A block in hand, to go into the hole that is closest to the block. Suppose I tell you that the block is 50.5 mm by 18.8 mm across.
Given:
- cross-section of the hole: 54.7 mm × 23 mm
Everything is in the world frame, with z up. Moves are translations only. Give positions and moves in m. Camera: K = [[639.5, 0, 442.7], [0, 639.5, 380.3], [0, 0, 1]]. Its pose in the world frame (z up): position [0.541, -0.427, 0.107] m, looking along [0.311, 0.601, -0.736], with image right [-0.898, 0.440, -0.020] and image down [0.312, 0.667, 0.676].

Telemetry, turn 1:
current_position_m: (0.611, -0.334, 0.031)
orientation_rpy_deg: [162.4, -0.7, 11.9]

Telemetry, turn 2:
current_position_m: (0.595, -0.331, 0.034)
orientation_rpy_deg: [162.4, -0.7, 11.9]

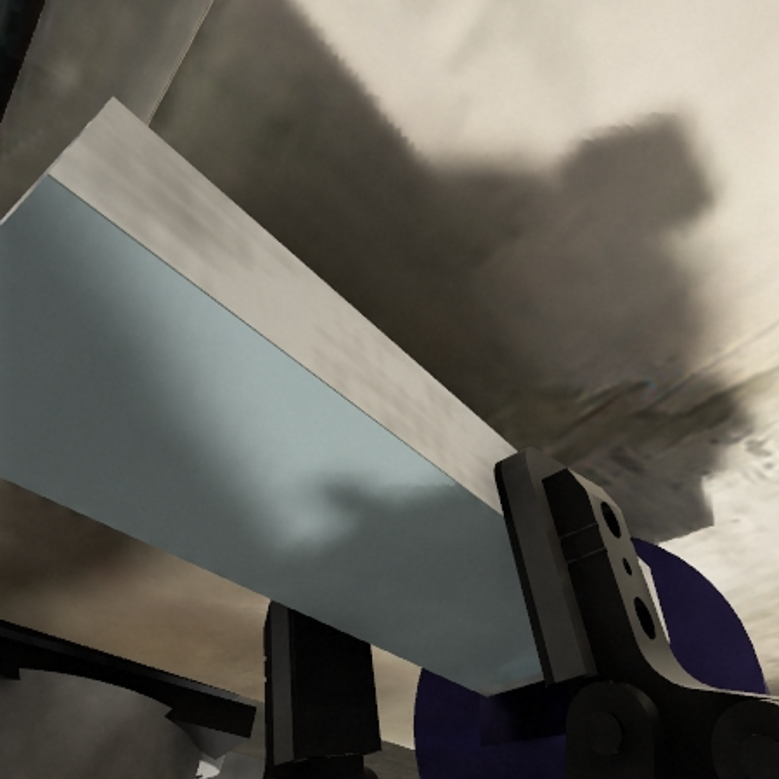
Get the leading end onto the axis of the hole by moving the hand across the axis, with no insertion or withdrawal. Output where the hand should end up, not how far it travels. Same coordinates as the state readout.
(0.603, -0.331, 0.037)
